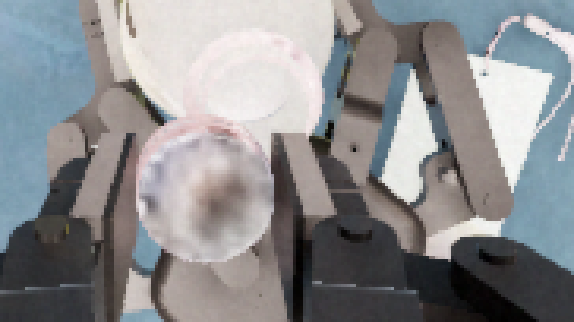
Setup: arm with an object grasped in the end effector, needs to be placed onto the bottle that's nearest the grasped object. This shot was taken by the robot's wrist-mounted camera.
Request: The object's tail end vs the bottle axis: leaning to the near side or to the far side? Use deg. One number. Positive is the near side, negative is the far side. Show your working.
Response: Leading end at (203, 180)
10 mm back along its center line: (203, 199)
If it were straight, that would be at (204, 203)
The difference has a component of 3.8 px to the near side
At about 4.83 px/mm, that's 3.8 / 4.83 = 0.8 mm
Its tail end leans asin(0.8 / 10) = 5° that way, so its leading end points to the far side
Answer: 5
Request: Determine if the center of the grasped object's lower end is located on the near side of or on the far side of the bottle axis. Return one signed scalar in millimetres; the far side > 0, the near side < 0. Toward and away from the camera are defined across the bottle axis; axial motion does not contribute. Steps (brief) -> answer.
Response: Leading end at (203, 180), bottle at (257, 110)
Gap along the axis ≈ 6.4 mm
Pushed straight on, it lands at (202, 166)
Its miss has a component of 49.6 px to the far side
Scale that way ≈ 4.43 px/mm
Offset = 49.6 / 4.43 = 11.2 mm
Answer: 11.2
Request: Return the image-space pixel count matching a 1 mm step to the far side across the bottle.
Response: 4.5
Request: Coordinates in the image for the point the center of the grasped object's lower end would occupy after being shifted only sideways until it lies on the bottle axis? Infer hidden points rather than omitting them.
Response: (259, 121)
